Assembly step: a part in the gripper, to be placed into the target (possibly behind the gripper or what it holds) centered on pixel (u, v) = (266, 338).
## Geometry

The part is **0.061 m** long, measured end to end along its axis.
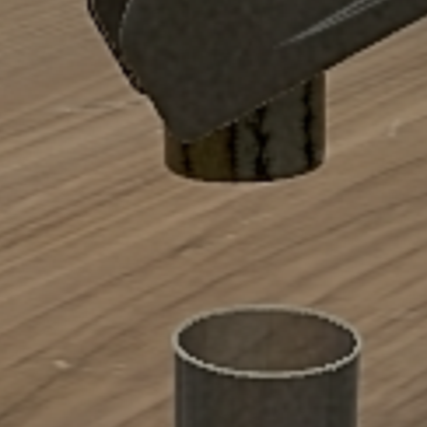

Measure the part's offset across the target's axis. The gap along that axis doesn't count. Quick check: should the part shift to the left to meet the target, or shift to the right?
It should shift to the right.
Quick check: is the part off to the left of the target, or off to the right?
It's off to the left.
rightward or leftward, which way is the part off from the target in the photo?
leftward
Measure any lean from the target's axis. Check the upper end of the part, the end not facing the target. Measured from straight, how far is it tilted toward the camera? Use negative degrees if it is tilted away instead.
-3°
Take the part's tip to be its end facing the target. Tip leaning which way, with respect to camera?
Toward the camera.
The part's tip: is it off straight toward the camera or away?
Toward, by 3°.
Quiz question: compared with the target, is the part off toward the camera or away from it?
Away from it
